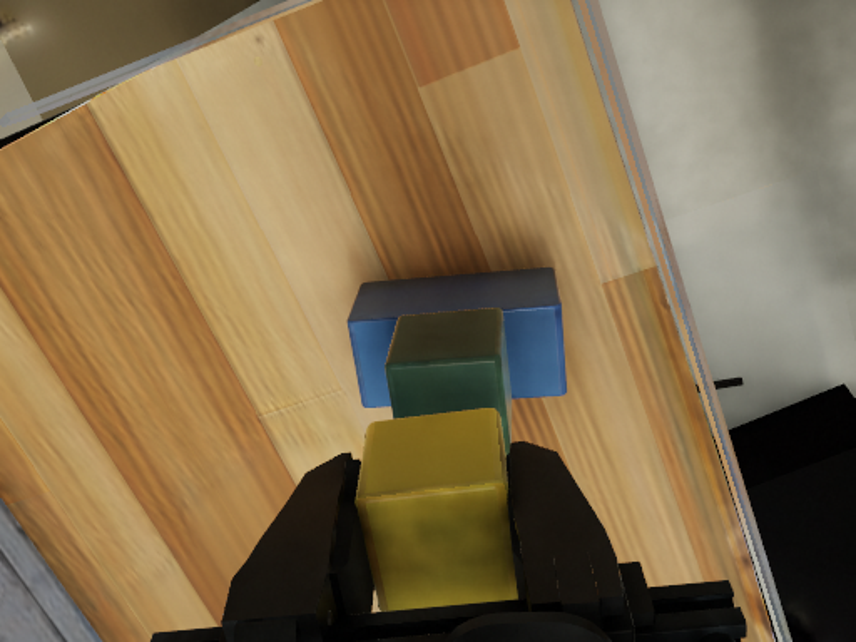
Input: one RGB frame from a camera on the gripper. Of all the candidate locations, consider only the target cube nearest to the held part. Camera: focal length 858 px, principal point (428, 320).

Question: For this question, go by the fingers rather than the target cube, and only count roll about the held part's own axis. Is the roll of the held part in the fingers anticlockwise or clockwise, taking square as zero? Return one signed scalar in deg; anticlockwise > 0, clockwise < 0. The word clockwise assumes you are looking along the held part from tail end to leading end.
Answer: 1

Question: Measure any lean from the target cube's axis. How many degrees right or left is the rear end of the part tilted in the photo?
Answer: 4° right.

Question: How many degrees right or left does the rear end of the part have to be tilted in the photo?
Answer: 4° left.

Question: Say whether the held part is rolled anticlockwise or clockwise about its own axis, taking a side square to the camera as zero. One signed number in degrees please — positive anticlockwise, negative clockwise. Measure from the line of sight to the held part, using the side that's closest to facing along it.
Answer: 9

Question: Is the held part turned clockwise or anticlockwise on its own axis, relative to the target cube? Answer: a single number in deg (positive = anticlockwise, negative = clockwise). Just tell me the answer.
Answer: 1

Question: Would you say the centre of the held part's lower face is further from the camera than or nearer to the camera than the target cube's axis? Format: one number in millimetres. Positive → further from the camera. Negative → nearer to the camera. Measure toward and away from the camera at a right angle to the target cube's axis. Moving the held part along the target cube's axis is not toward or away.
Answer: 0.3
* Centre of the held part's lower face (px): (441, 469)
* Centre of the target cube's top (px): (448, 413)
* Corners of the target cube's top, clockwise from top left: (382, 365), (500, 356), (511, 460), (400, 467)
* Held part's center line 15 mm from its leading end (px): (441, 509)
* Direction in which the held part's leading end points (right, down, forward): [0.02, -0.41, 0.91]
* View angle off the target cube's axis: 32°
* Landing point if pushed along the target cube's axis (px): (448, 414)
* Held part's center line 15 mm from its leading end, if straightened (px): (436, 510)
